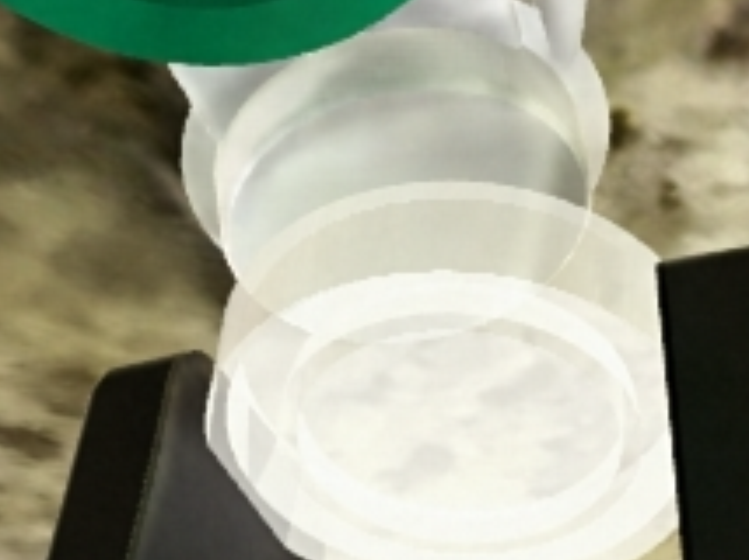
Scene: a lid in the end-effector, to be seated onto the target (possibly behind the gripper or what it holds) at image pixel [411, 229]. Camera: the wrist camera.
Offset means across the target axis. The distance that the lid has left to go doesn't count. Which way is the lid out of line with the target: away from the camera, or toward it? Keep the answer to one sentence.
It is out of line away from the camera.
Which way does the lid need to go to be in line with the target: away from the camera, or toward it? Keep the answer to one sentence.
It needs to go toward the camera.
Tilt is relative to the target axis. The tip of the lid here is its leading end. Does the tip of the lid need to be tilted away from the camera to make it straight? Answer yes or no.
no
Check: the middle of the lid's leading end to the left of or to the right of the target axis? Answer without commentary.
right
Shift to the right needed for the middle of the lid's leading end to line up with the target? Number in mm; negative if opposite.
-1.8
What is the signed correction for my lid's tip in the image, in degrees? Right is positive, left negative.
-11°
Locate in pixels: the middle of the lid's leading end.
[465, 376]
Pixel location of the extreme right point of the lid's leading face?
[708, 365]
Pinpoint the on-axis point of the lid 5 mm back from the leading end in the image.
[461, 433]
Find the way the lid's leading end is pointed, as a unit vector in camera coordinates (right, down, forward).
[0.02, -0.73, 0.68]
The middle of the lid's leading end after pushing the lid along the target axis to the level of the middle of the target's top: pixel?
[440, 247]
